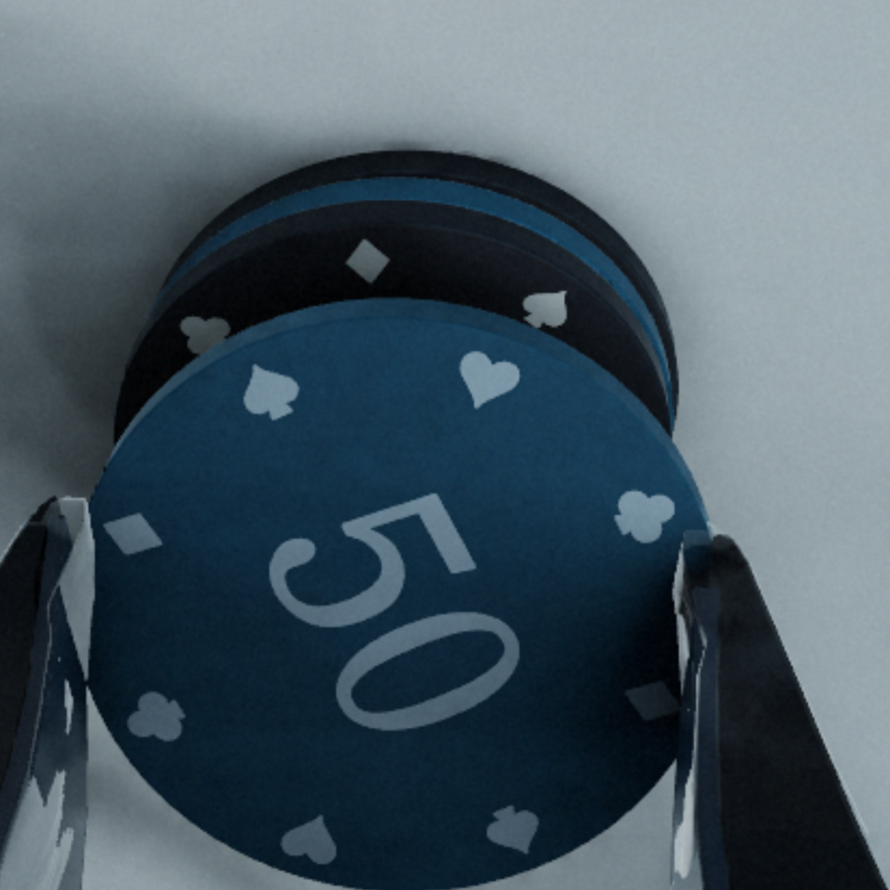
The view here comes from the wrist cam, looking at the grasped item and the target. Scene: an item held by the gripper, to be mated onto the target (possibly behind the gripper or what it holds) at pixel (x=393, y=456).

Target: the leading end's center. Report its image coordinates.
(399, 592)

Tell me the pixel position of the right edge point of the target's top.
(673, 466)

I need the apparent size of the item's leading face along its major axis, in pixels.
637

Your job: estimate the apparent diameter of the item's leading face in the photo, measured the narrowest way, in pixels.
561

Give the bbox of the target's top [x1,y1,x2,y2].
[113, 224, 672, 661]

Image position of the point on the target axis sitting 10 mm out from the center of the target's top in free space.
(389, 553)

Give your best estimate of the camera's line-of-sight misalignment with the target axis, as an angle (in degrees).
39

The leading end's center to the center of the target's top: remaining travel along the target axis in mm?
19.6 mm

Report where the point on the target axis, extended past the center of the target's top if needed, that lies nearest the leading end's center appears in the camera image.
(384, 658)

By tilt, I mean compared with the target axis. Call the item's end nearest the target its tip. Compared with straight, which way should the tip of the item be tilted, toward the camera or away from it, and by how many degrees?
Toward the camera, 12°

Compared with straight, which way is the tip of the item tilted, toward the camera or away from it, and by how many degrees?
Away from the camera, 12°

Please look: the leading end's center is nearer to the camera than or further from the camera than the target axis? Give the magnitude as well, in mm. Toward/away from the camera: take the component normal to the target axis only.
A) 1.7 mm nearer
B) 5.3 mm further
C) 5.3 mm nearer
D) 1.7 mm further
C

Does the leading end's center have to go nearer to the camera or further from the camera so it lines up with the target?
Further

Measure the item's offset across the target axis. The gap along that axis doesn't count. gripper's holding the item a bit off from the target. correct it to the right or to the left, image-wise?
to the left
